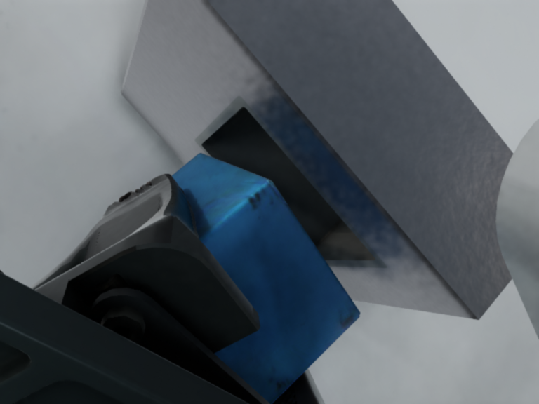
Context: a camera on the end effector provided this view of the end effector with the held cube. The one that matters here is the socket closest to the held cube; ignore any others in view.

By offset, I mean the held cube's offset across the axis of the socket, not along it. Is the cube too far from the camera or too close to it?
Too far from the camera, by 5.5 mm.

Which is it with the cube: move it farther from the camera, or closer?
Move it closer to the camera, 5.5 mm.

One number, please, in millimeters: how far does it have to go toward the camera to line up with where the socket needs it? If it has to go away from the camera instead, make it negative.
+5.5 mm

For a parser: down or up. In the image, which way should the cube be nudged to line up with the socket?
up

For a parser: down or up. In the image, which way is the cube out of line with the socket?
down

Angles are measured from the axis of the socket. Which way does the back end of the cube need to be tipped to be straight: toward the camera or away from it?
The back end needs to be tipped toward the camera.

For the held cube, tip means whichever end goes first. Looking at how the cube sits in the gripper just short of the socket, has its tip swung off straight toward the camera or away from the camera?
Its tip has swung 4° toward the camera.

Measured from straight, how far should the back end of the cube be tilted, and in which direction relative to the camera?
4°, toward the camera

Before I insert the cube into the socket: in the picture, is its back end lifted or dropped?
Lifted

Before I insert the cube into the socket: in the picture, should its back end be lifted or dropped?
Dropped

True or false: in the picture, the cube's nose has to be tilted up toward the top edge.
True
